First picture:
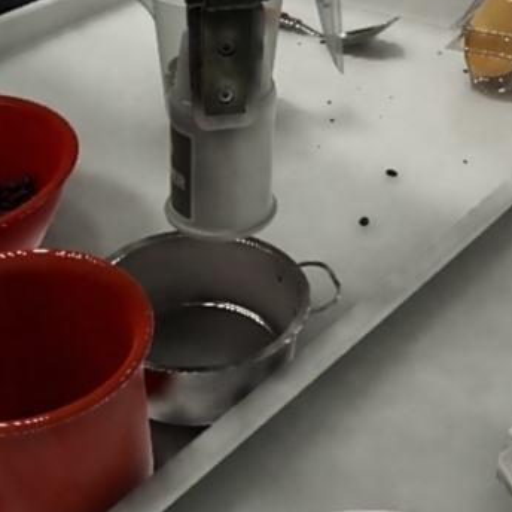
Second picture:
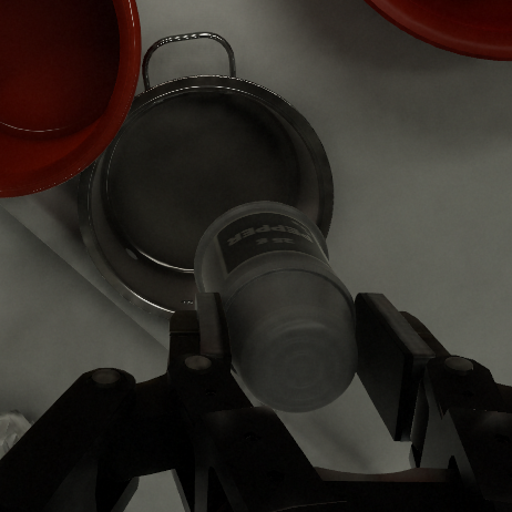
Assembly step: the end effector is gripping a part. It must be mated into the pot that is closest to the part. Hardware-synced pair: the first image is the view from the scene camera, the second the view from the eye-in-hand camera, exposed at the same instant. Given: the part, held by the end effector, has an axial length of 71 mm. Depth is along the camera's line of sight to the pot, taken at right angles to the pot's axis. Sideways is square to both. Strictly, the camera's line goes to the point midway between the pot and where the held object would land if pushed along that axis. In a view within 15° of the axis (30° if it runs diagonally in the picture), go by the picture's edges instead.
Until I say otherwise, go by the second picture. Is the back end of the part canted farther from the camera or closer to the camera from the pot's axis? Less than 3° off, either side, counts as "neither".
neither

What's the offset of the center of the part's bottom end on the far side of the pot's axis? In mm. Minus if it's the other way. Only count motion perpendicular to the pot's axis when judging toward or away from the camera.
17.8

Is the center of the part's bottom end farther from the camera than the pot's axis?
yes

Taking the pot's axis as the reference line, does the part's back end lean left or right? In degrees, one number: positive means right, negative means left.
-0.7

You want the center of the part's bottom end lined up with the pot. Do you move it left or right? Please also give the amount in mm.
left, 12.1 mm

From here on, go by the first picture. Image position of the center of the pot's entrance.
(193, 293)

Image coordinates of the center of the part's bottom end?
(220, 210)

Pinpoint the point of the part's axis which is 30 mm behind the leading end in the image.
(221, 141)

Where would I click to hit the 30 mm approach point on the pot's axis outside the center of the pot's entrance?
(191, 232)

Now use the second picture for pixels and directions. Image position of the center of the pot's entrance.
(205, 208)

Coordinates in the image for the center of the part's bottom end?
(260, 264)

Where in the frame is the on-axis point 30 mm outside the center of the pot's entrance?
(211, 231)

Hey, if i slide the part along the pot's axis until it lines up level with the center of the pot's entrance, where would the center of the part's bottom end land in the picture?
(249, 239)

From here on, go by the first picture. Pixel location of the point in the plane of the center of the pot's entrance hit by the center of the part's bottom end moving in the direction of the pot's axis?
(220, 267)

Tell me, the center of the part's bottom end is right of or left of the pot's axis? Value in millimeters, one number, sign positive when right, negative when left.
11.7

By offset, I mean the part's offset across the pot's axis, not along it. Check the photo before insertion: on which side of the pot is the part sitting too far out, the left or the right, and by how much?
The right, 11.7 mm
